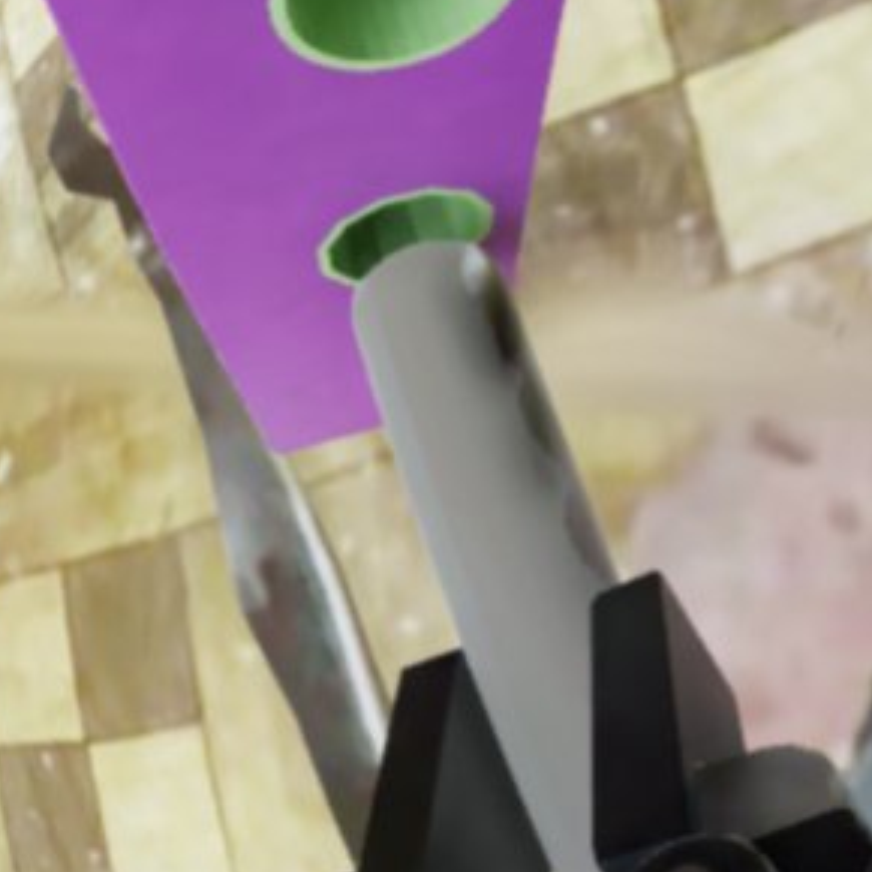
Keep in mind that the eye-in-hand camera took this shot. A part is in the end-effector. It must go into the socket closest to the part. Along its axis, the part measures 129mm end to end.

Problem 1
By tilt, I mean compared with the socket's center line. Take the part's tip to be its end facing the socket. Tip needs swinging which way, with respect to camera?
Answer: Away from the camera.

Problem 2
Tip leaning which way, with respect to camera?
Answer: Toward the camera.
